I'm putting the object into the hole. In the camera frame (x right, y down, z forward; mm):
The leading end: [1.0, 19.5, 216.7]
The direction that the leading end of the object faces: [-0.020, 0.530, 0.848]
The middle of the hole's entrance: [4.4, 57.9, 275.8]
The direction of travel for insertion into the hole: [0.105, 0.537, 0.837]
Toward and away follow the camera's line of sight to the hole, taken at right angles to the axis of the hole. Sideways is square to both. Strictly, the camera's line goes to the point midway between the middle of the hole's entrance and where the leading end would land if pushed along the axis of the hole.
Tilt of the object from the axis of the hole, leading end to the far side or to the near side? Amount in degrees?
far side, 2°
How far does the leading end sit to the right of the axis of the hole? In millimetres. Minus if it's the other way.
+4.1
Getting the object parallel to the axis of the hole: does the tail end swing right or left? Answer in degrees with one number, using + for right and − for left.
-7
